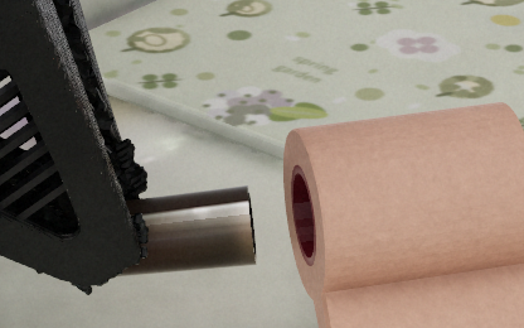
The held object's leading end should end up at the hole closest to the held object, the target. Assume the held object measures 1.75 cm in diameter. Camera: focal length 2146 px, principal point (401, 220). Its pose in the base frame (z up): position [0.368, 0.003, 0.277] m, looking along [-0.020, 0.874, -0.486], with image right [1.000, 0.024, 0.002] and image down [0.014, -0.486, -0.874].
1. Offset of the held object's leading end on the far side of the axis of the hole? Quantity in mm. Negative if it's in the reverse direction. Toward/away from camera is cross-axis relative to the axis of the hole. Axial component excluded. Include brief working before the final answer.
Leading end at (252, 225), hole at (303, 215)
Gap along the axis ≈ 11.6 mm
Pushed straight in, it lands at (303, 217)
Its miss has a component of 0.1 px to the near side
Scale that way ≈ 0.93 px/mm
Offset = 0.1 / 0.93 = 0.1 mm
Final answer: -0.1

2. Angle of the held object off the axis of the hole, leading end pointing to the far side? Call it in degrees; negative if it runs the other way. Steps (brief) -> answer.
If it were straight, the held object would be seen about 80° from end-on
It's seen about 92° from end-on
Its back end leans 92 - 80 = 12° to the far side, so its leading end points to the near side
Final answer: -12

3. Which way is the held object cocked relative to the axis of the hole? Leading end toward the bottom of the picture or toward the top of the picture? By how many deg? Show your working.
Leading end at (252, 225)
20 mm back along its center line: (161, 234)
If it were straight, that would be at (161, 237)
The difference has a component of 2.9 px toward the top of the picture
At about 4.61 px/mm, that's 2.9 / 4.61 = 0.6 mm
Its back end leans asin(0.6 / 20) = 2° that way, so its leading end points toward the bottom of the picture
Final answer: Down, 2 degrees

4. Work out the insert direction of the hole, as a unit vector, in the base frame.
[0.95, 0.30, 0.00]

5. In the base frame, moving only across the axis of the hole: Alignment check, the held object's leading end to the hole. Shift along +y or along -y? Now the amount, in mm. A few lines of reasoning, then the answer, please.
Move toward the bottom of the picture ≈ -0.5 mm, along [0.15, -0.47, -0.87]
Move to the far side ≈ 0.1 mm, along [-0.26, 0.83, -0.49]
y: -0.5 × -0.47 + 0.1 × 0.83 = 0.3 mm
Final answer: +y, 0.3 mm

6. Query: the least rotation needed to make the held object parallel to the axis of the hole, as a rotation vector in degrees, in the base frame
[-1, 4, 12]

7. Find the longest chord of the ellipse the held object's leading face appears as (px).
80 px

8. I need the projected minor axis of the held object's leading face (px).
3 px

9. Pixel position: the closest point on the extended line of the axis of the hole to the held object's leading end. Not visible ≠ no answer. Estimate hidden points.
(251, 222)

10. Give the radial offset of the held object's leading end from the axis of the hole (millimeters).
0.5 mm
